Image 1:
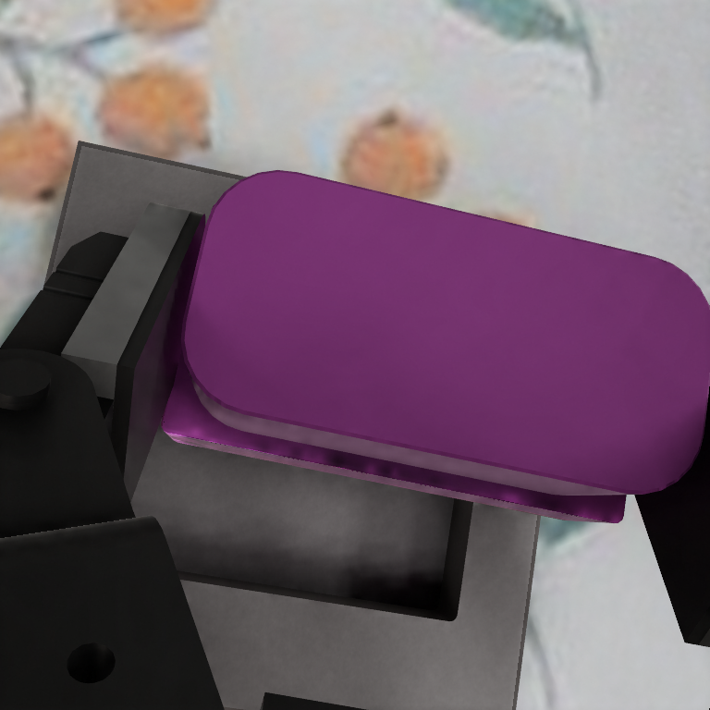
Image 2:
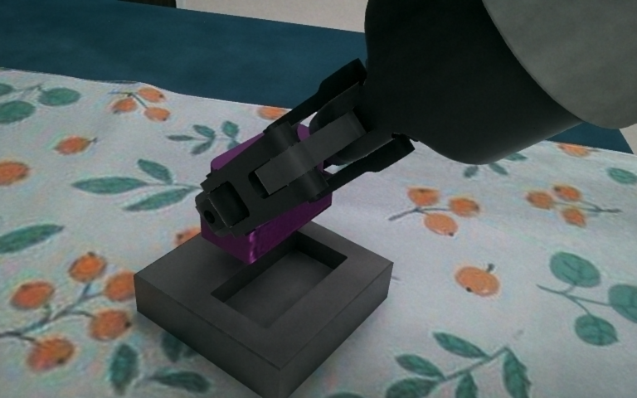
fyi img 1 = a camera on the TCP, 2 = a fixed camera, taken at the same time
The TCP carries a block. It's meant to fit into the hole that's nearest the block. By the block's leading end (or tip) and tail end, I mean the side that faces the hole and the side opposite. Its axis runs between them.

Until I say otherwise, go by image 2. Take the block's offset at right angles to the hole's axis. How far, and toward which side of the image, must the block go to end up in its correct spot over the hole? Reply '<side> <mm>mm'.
right 8.0mm
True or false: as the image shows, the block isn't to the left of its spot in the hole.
False
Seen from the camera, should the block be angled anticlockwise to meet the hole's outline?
Yes
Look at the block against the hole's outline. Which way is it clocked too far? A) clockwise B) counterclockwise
A
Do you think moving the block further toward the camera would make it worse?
No
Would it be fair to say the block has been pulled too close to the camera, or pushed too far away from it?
pushed
